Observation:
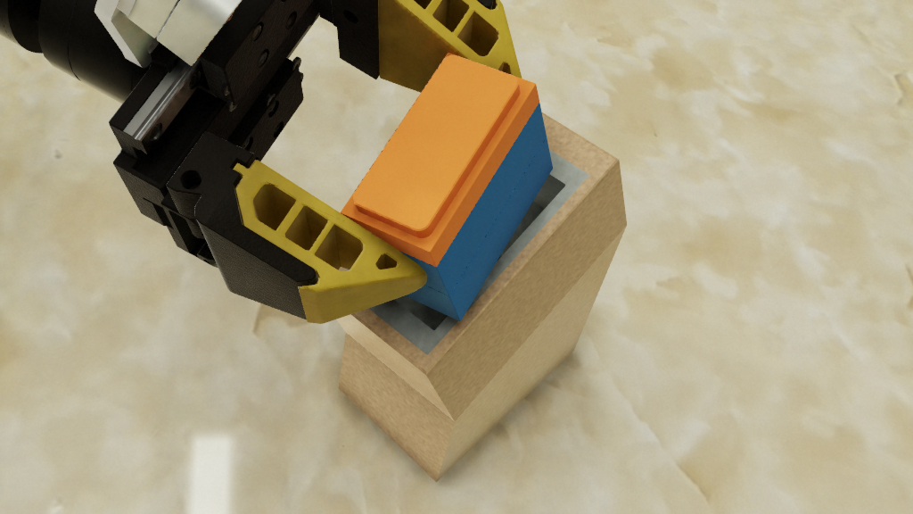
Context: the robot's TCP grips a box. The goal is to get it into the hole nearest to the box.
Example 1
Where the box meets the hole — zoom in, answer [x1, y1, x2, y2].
[260, 0, 700, 440]
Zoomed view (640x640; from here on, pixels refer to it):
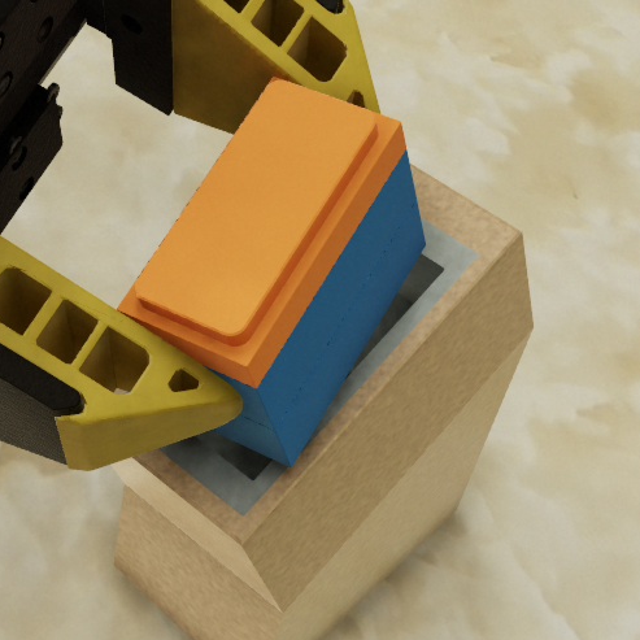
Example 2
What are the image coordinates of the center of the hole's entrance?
[294, 332]
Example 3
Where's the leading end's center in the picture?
[301, 328]
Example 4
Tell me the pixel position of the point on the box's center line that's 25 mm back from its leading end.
[281, 272]
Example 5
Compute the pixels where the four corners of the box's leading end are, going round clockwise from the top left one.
[311, 200], [426, 244], [291, 468], [174, 413]
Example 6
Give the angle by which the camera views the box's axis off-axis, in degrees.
31
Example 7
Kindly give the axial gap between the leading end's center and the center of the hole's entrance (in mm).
4
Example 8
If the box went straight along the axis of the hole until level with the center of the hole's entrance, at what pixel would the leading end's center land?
[305, 337]
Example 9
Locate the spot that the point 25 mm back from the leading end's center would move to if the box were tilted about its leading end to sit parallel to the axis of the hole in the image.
[280, 273]
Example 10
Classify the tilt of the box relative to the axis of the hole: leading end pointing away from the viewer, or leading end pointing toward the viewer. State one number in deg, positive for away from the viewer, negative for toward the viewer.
0
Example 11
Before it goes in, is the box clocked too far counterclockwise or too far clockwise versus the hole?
counterclockwise
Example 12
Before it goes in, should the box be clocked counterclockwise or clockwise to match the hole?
clockwise
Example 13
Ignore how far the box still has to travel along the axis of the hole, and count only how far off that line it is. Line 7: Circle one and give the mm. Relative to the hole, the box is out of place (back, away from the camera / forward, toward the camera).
Forward, toward the camera, 2 mm
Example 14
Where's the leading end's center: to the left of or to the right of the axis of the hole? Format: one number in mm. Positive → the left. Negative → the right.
-2
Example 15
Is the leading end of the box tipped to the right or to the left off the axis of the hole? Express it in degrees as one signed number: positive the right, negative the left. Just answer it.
-1
